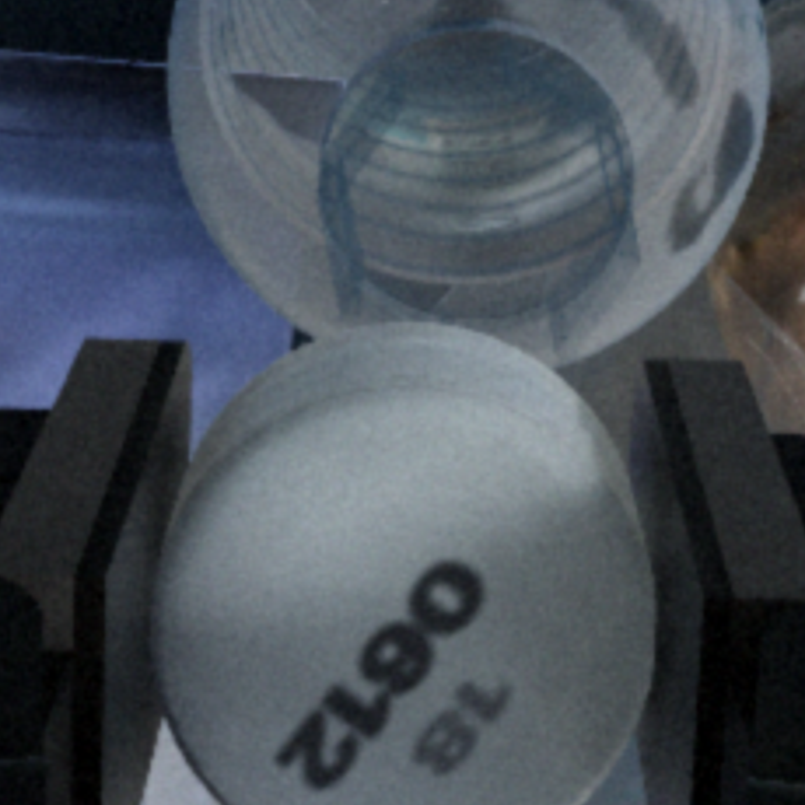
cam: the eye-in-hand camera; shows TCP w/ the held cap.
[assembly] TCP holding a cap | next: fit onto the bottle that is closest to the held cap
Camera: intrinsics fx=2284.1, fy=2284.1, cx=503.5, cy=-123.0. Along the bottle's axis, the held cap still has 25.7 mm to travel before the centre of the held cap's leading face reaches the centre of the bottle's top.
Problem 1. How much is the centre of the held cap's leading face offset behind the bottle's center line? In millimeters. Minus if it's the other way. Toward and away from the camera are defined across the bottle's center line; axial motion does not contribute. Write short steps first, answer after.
Leading end at (406, 541), bottle at (479, 232)
Gap along the axis ≈ 25.7 mm
Pushed straight on, it lands at (408, 389)
Its miss has a component of 154.5 px away from the viewer
Scale that way ≈ 12.4 px/mm
Offset = 154.5 / 12.4 = 12.5 mm
Answer: 12.5

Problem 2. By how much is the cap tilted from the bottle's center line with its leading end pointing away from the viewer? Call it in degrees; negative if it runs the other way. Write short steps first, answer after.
If it were straight, the cap would be seen about 26° from end-on
It's seen about 21° from end-on
Its rear end leans 26 - 21 = 5° toward the viewer, so its leading end points away from the viewer
Answer: 5
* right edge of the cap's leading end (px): (636, 533)
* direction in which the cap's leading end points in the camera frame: [-0.03, -0.08, 1.00]
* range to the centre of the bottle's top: 17.7 cm
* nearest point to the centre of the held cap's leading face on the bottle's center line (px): (489, 359)
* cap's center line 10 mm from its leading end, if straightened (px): (405, 614)
